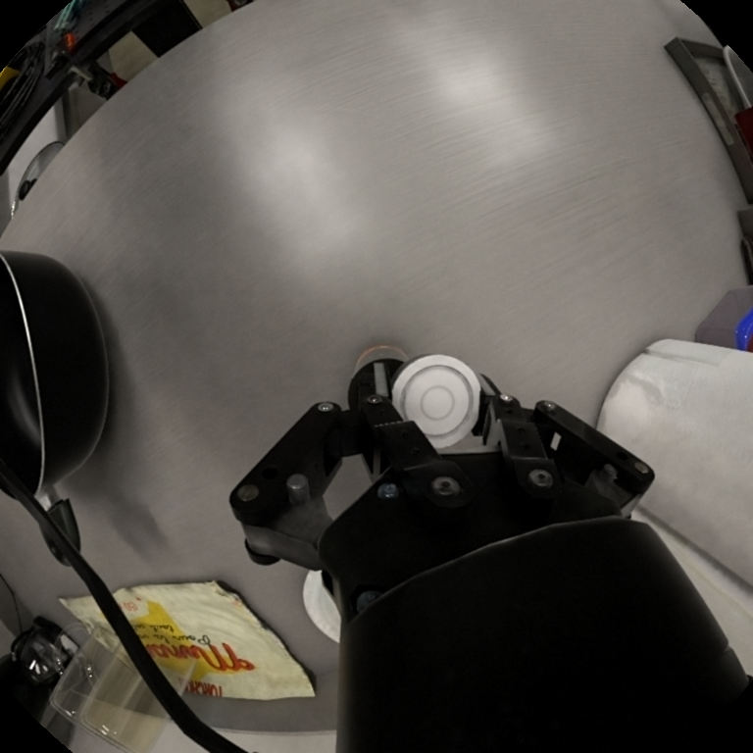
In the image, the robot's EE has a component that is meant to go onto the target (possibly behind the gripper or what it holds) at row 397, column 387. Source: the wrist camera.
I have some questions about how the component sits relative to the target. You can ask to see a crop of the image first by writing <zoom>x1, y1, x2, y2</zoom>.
<zoom>310, 290, 570, 550</zoom>
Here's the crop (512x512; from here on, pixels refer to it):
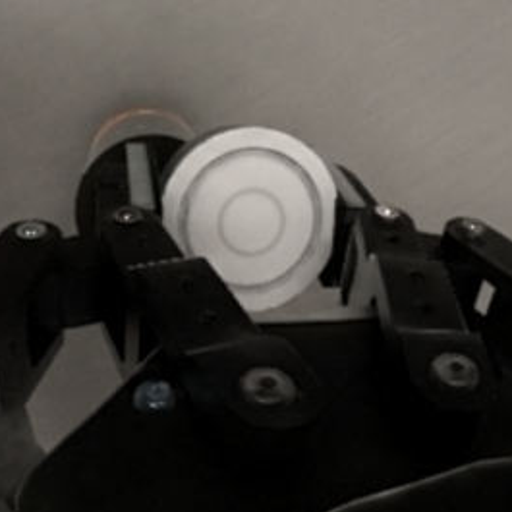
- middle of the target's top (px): (152, 211)
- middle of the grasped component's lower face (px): (238, 211)
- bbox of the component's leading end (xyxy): [152, 125, 319, 294]
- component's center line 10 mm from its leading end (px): (248, 220)
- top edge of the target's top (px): (153, 133)
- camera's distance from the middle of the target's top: 16.9 cm
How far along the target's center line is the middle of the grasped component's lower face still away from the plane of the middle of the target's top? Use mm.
Unclear from nearly end-on: roughly 14 to 32 mm. A side view would help.
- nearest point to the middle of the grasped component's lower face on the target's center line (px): (155, 230)
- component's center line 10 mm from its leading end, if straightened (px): (245, 223)
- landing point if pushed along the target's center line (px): (227, 194)
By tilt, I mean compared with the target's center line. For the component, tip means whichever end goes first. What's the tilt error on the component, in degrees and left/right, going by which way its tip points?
4° left
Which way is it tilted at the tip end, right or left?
left
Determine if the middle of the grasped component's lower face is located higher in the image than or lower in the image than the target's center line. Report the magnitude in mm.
4 mm higher
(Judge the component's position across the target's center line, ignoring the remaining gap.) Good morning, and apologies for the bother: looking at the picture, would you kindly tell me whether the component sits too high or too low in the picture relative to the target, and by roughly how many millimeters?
Too high, by 4 mm
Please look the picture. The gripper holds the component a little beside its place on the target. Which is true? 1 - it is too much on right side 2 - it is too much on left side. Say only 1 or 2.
1
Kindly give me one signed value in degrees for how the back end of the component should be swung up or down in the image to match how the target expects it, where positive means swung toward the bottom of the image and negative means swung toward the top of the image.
+4°
